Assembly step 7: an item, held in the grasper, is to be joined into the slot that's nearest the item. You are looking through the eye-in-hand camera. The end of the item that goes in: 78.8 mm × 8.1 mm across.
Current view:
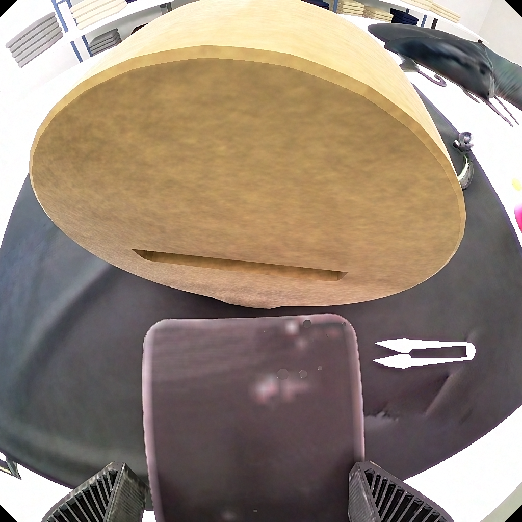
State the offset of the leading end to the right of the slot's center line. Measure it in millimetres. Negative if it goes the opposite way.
8.4
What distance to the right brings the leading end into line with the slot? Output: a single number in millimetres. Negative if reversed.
-8.4
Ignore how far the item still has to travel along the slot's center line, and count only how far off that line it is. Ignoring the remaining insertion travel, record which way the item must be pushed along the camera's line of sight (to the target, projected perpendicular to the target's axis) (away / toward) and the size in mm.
Toward, 2.1 mm
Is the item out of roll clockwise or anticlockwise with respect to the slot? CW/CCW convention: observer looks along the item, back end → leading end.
clockwise
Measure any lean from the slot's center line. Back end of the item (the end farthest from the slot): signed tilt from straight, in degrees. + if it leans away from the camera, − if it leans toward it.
-6°
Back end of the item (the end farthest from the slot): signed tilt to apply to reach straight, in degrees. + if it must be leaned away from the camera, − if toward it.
6°
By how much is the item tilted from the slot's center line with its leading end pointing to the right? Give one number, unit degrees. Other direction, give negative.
-9
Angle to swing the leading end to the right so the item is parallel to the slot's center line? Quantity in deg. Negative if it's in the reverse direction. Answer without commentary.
9
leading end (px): (248, 319)
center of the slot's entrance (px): (233, 265)
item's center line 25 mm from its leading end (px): (251, 387)
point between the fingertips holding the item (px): (255, 459)
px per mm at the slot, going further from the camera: 0.8
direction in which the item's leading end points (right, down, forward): [-0.05, -0.91, 0.42]
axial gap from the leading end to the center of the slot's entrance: 19.1 mm
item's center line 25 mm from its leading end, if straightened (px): (239, 386)
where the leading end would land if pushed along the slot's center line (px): (255, 270)
